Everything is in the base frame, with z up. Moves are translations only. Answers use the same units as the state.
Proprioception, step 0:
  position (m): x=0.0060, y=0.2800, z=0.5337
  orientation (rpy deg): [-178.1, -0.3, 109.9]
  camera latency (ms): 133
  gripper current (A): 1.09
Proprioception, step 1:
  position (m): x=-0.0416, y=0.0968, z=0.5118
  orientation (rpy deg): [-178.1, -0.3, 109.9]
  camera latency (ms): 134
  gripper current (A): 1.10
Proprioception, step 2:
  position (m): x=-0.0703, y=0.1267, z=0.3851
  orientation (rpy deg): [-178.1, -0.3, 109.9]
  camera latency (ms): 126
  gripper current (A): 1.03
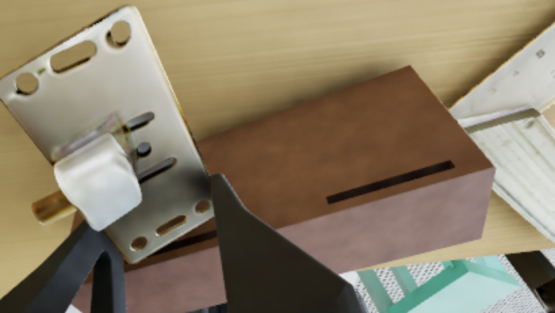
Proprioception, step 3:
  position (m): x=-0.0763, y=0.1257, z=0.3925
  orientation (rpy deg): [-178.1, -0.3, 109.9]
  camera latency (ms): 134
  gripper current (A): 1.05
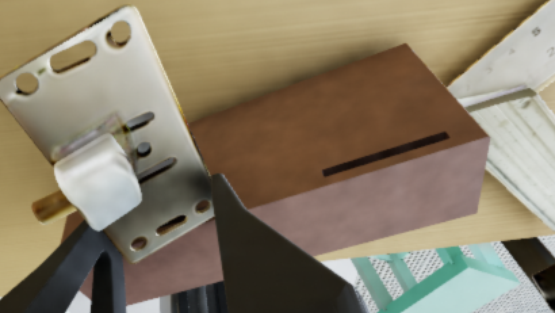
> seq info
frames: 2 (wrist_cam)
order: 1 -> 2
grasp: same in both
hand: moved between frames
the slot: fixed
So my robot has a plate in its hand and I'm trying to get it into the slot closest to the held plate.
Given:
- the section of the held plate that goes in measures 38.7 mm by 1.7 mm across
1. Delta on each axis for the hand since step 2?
x=-0.0060, y=-0.0010, z=0.0074
